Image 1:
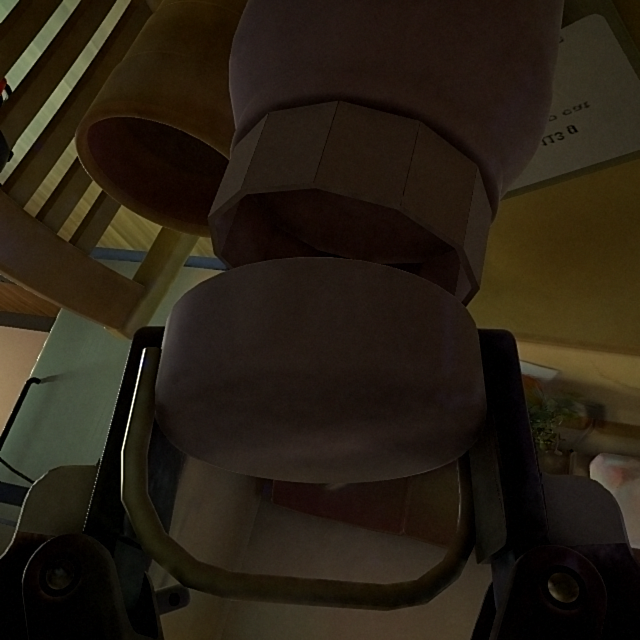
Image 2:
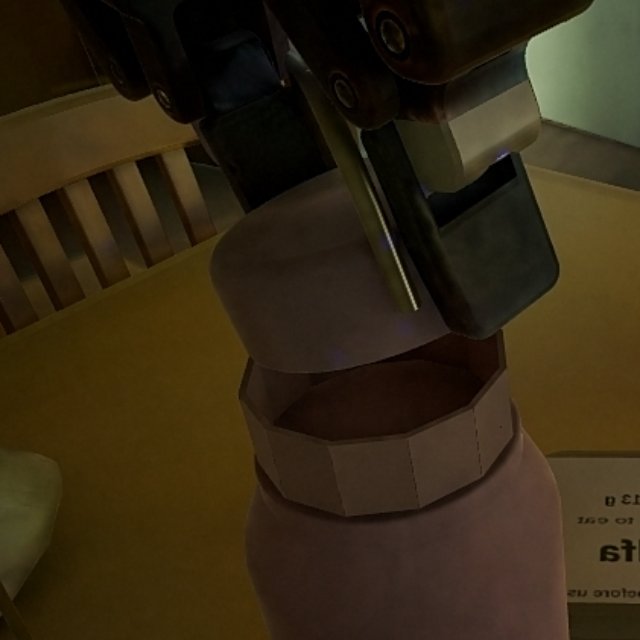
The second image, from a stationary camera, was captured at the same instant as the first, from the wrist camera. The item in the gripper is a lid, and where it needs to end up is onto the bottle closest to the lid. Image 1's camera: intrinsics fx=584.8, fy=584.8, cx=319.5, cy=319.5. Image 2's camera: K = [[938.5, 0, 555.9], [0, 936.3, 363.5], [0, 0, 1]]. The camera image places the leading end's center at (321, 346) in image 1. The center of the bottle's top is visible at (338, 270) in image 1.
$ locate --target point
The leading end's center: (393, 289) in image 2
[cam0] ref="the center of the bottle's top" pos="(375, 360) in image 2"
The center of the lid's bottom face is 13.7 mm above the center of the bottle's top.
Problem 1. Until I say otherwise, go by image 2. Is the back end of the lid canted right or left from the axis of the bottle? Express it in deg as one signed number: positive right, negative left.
-12
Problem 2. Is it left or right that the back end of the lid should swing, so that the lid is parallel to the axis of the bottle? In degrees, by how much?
12° right
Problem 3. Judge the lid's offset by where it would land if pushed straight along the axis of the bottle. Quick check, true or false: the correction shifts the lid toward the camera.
True
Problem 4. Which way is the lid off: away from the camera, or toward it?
away
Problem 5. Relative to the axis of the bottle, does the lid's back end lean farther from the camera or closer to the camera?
farther
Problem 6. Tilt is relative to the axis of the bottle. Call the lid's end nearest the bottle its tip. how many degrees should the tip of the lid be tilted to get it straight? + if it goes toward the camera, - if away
-8°
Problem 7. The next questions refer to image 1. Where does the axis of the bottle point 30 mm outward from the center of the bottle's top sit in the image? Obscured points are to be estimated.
(298, 417)
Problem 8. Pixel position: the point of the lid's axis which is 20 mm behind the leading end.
(318, 445)
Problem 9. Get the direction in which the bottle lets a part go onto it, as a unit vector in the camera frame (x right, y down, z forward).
[0.24, -0.89, 0.39]
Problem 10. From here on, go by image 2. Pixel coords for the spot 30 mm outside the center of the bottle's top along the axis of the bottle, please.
(349, 224)
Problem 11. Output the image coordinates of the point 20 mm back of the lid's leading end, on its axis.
(354, 195)
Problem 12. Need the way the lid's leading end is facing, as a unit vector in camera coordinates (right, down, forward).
[0.28, 0.83, 0.48]
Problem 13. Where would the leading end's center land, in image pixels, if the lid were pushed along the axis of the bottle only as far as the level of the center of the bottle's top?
(403, 347)
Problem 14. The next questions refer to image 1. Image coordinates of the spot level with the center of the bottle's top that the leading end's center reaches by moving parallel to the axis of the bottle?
(337, 286)
